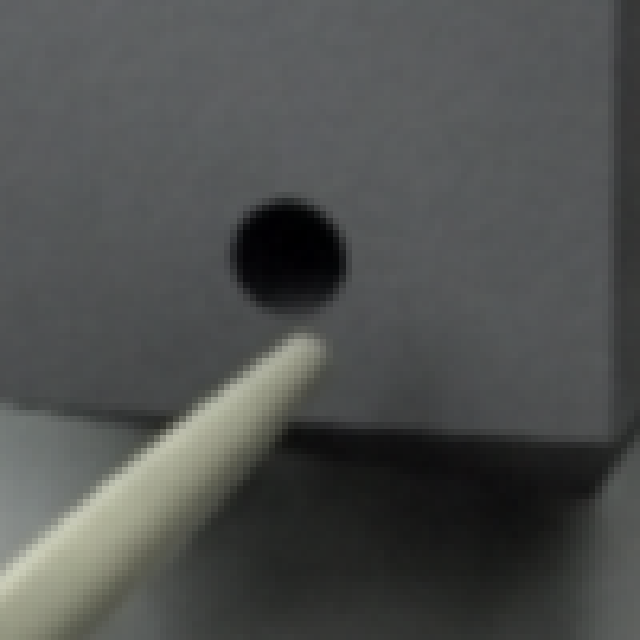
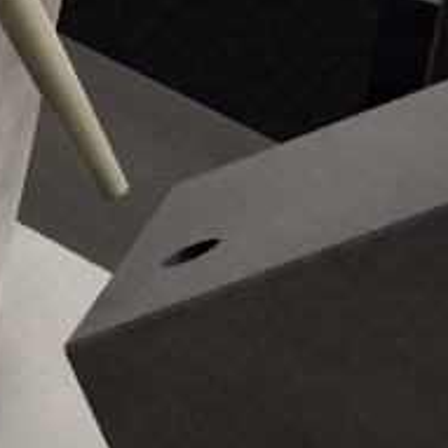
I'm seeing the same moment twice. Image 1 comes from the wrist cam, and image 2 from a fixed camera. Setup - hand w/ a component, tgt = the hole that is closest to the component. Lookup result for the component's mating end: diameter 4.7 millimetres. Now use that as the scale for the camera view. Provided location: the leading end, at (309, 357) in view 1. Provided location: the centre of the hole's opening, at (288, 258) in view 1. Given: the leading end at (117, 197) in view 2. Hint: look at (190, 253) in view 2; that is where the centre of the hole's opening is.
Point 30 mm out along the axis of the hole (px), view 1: (132, 390)
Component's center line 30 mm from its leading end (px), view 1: (96, 559)
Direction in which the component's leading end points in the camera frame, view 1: [0.44, -0.31, 0.84]
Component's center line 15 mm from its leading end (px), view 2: (47, 62)
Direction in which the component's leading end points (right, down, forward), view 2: [0.46, 0.89, 0.03]
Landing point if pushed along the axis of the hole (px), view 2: (152, 275)
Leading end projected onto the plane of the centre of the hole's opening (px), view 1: (348, 321)

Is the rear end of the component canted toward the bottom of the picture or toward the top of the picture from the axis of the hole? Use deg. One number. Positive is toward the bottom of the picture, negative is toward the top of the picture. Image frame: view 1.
5

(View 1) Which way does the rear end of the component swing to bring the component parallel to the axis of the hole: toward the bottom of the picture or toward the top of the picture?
Up

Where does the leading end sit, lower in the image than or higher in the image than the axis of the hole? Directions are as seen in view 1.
Lower

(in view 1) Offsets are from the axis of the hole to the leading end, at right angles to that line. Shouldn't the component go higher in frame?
Yes

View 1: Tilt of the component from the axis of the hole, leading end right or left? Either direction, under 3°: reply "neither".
Right

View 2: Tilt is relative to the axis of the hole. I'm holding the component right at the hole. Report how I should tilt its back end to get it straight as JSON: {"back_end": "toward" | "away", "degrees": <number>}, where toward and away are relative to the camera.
{"back_end": "toward", "degrees": 7}

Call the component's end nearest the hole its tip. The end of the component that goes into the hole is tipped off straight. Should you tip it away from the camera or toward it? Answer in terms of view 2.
away
